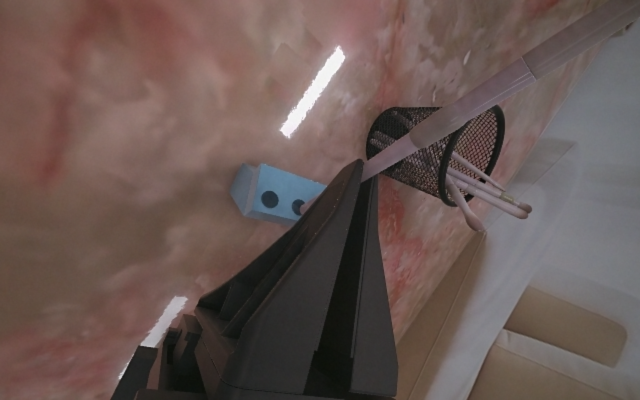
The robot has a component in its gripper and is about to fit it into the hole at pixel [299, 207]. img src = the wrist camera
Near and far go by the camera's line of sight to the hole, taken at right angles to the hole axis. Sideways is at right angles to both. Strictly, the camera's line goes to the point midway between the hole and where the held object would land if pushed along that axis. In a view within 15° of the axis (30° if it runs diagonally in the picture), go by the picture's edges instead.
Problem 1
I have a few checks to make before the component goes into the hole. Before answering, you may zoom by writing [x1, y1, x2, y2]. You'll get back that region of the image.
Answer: [240, 180, 340, 280]
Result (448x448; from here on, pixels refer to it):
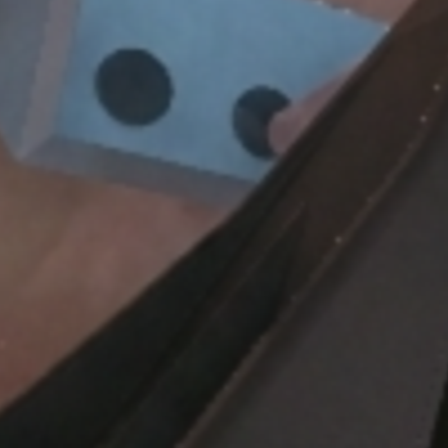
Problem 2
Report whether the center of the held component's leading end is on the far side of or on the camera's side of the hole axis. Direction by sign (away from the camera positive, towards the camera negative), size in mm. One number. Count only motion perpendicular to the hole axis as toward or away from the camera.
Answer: -7.2
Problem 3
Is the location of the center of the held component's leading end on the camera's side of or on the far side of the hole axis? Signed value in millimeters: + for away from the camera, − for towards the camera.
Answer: -7.2
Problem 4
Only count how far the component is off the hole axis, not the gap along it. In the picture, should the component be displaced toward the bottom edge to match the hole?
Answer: No
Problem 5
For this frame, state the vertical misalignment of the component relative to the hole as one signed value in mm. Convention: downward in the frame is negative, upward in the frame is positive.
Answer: -3.1 mm
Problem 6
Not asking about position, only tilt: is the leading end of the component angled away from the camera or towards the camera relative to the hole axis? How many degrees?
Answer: Hard to tell from this view: probably between 12° towards and 18° away. I'd look again from closer, or from another side.
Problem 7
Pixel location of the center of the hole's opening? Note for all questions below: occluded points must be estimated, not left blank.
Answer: (266, 122)
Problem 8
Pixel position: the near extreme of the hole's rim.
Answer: (236, 137)
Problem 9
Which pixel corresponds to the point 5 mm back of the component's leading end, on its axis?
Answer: (298, 128)
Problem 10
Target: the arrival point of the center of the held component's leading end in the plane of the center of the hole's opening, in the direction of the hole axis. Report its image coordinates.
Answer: (237, 159)
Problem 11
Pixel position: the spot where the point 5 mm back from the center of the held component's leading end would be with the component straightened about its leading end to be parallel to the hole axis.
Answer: (297, 132)
